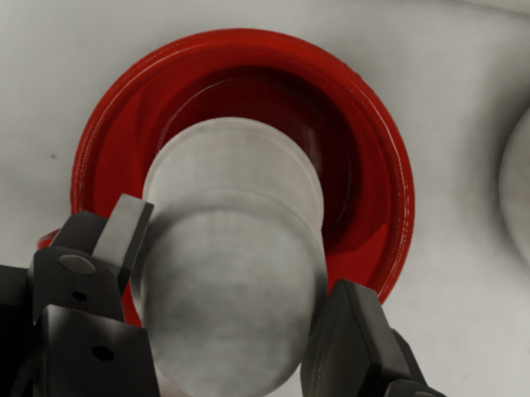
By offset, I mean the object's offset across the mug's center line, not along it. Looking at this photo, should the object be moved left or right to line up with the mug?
It should be moved right.
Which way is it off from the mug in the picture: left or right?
Left
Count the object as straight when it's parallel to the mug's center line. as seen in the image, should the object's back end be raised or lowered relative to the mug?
it should be raised.
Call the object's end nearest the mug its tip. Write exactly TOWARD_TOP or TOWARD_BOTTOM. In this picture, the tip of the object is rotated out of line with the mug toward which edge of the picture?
TOWARD_TOP
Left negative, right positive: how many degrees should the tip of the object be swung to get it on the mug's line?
3°
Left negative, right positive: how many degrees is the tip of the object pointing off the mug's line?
-3°
